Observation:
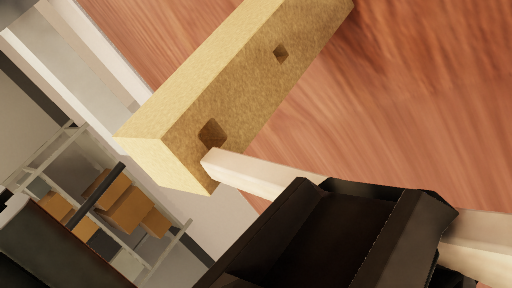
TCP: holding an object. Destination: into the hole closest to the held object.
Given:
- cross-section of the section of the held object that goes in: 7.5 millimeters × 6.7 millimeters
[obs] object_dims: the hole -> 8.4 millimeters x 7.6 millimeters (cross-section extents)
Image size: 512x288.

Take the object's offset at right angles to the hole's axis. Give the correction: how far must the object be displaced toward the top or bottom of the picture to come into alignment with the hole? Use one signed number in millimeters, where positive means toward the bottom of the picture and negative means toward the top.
-7.4 mm
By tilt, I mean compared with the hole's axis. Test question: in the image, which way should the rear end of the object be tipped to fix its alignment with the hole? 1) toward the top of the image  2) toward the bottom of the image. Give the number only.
1
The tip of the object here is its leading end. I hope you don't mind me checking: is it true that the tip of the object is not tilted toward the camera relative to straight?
Yes
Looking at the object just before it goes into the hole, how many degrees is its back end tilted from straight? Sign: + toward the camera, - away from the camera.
+2°
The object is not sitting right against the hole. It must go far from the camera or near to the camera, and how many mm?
Far from the camera, by 1.0 mm.
